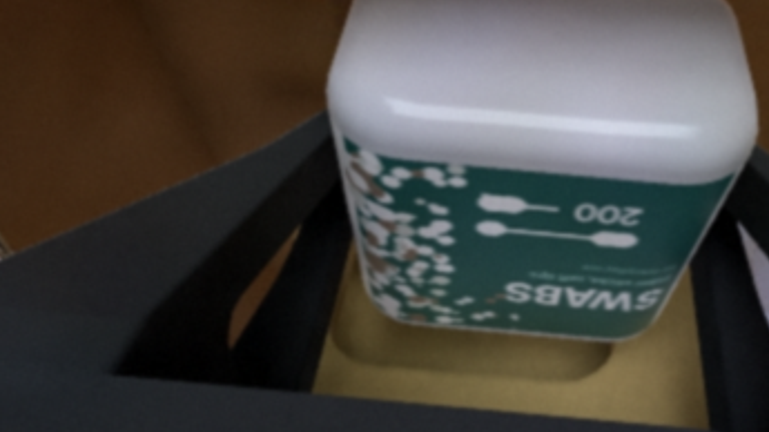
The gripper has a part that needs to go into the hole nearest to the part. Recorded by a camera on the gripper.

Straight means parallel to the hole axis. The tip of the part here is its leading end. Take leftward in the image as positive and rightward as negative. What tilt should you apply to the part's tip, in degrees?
-3°
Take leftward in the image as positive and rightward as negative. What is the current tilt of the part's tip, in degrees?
3°
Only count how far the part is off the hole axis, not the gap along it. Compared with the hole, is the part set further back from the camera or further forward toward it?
Further back
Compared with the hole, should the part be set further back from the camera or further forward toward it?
Further forward
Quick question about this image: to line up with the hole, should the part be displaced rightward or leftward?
It should be displaced leftward.
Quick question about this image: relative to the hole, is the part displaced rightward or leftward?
It's displaced rightward.
